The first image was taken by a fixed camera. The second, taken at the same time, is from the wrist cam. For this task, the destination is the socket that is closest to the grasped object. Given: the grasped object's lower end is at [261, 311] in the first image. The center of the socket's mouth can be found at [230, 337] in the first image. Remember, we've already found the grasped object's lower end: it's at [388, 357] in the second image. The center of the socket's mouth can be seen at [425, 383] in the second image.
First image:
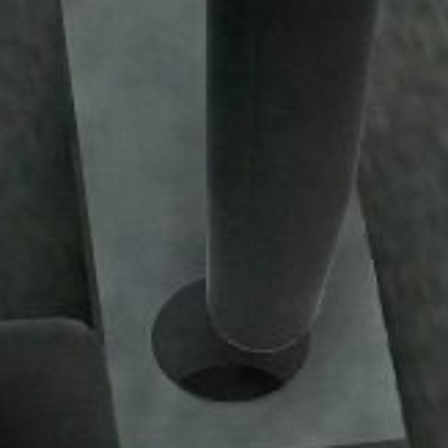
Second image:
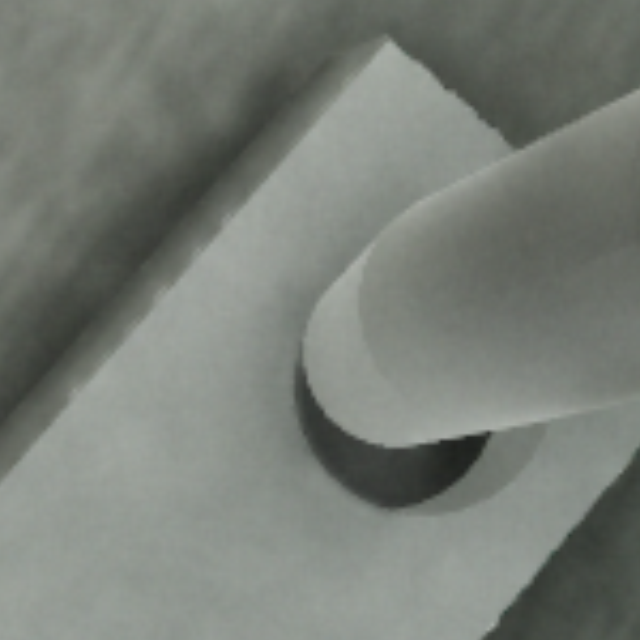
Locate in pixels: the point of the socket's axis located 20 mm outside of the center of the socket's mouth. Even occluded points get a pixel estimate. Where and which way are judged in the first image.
[231, 194]
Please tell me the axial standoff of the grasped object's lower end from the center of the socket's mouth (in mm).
2.6 mm
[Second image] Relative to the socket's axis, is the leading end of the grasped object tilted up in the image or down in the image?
down
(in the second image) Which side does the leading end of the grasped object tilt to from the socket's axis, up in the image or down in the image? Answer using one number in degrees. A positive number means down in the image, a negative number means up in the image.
6
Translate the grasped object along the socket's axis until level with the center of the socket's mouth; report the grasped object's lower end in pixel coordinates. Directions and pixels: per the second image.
[379, 358]
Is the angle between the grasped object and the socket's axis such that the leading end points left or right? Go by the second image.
left
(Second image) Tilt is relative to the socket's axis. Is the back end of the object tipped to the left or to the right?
right
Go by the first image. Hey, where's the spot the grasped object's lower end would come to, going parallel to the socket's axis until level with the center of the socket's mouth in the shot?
[260, 328]
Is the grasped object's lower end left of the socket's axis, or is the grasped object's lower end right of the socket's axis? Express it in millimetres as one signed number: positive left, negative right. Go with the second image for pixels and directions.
2.4
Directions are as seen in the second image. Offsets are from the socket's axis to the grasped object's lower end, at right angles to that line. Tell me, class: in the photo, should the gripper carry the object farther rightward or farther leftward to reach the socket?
It should carry it farther rightward.
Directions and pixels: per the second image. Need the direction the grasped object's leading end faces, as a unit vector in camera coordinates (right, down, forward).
[-0.40, 0.25, 0.88]
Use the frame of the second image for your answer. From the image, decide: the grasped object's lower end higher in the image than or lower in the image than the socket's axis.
higher
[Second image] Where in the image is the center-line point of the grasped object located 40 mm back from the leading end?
[592, 248]
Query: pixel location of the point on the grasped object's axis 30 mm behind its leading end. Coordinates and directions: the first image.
[286, 115]
